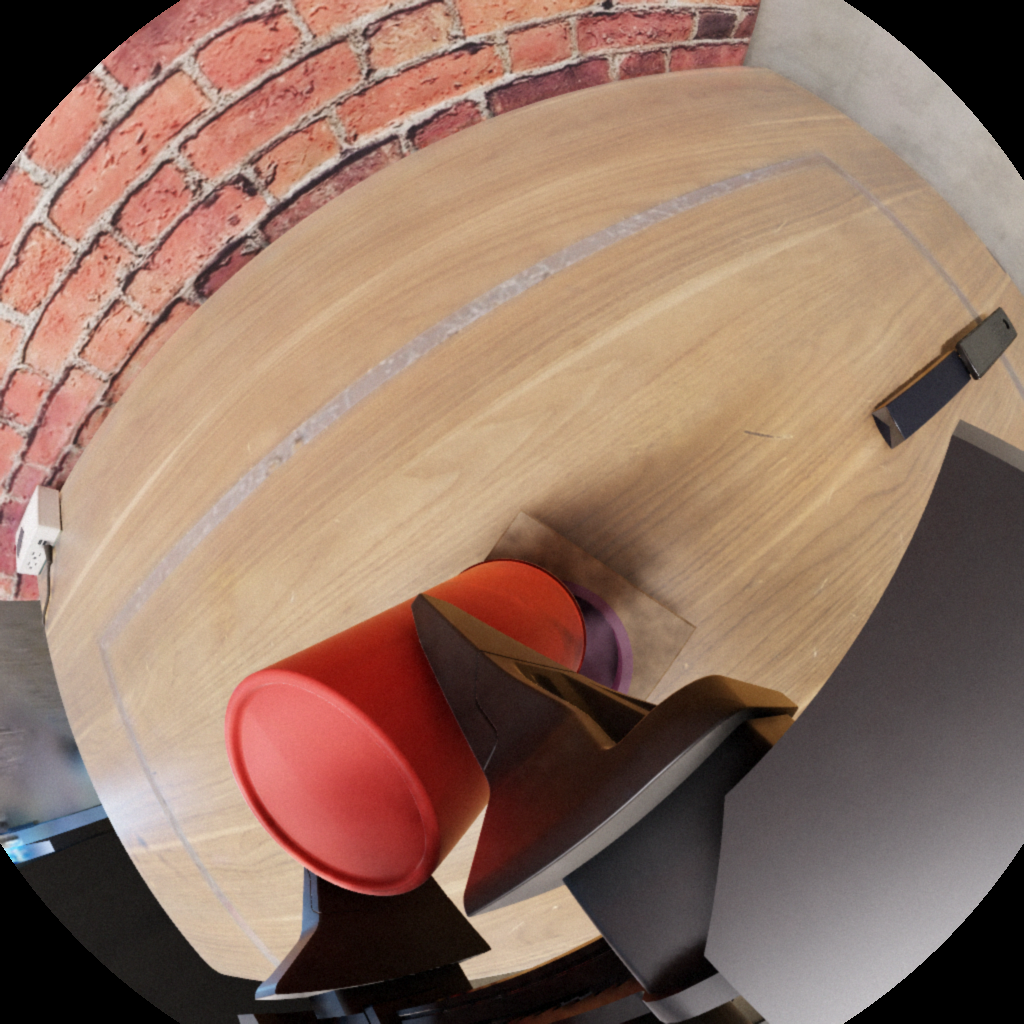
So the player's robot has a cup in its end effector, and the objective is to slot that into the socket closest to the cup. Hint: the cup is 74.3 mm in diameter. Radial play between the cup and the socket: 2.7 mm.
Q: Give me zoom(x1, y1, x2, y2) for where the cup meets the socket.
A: zoom(90, 430, 660, 1000)
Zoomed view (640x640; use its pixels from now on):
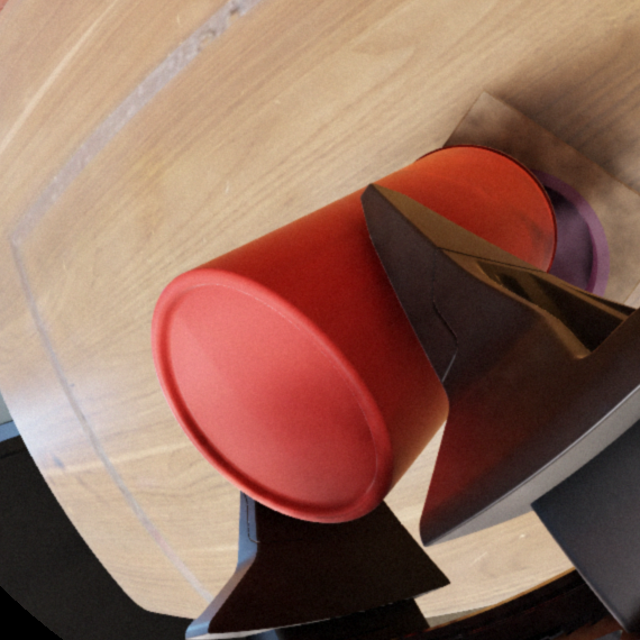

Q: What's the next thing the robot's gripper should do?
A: Swing the cup's back end 6° to the right and 6° toward the top of the picture, pivoting on its leading end. Shift the cup 15.6 mm to the right and 17.3 mm toward the bottom of the picture. Then slide it straight in.

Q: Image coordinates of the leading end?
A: (468, 232)

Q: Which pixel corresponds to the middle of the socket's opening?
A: (508, 266)

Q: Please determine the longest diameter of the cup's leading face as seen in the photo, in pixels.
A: 175 px

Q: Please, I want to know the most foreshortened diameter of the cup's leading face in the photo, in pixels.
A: 164 px

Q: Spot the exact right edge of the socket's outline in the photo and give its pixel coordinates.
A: (597, 265)

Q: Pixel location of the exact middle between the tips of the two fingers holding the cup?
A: (318, 292)

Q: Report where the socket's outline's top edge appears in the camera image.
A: (508, 178)

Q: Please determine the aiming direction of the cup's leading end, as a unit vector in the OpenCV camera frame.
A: [0.25, 0.05, 0.97]

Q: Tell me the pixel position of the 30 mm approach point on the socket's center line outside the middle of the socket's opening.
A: (502, 281)

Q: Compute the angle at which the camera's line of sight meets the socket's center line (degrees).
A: 12°

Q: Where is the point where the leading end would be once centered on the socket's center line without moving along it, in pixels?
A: (505, 273)

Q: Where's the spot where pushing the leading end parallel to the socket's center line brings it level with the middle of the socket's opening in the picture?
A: (473, 228)

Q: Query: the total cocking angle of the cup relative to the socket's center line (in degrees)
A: 9°
